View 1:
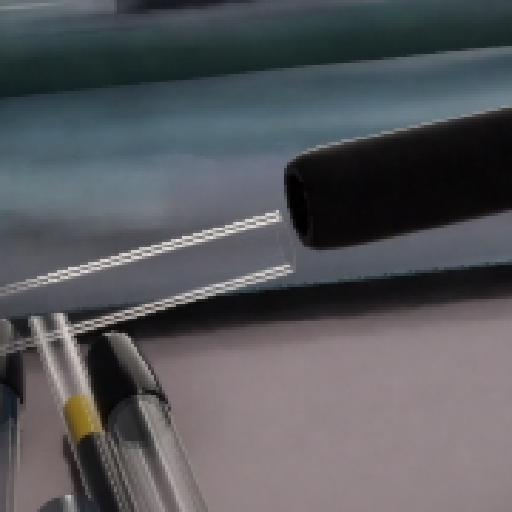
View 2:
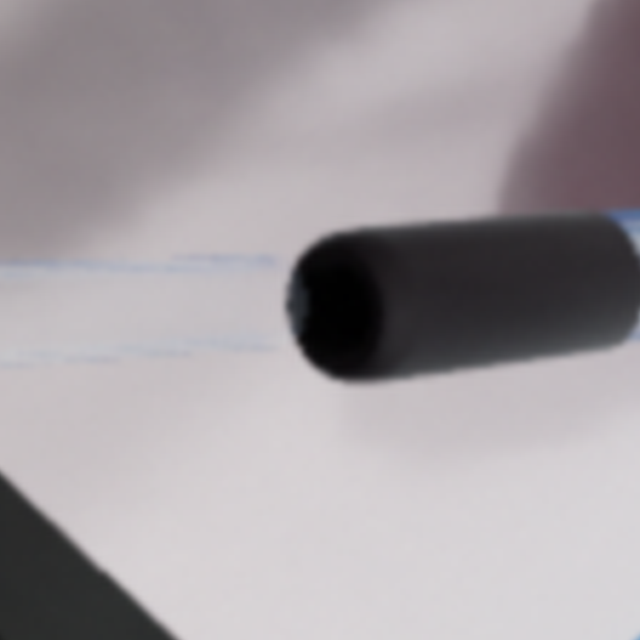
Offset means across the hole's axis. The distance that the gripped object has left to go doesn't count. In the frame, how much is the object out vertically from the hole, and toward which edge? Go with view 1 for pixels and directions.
2.9 mm, toward the bottom edge
